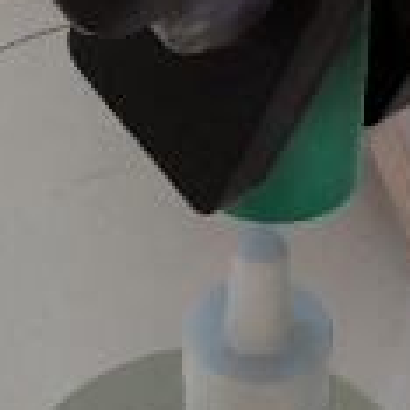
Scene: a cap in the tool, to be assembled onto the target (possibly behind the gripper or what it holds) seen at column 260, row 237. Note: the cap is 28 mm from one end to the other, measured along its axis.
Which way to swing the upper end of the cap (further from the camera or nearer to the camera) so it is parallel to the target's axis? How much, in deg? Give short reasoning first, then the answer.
Leading end at (276, 179)
10 mm back along its center line: (273, 90)
If it were straight, that would be at (279, 104)
The difference has a component of 15.7 px further from the camera
At about 6.86 px/mm, that's 15.7 / 6.86 = 2.3 mm
Its upper end leans asin(2.3 / 10) = 13° that way, so its leading end points nearer to the camera
Answer: nearer, 13 degrees

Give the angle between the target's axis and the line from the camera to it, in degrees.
44 degrees

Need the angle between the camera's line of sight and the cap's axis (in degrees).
60 degrees

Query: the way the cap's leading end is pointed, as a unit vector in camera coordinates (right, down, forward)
[-0.04, 0.74, 0.67]

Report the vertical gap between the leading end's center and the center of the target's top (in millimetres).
9.3 mm

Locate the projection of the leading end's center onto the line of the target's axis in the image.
(262, 174)

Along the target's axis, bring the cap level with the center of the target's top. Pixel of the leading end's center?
(273, 242)

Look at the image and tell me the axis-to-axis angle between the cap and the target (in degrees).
14 degrees
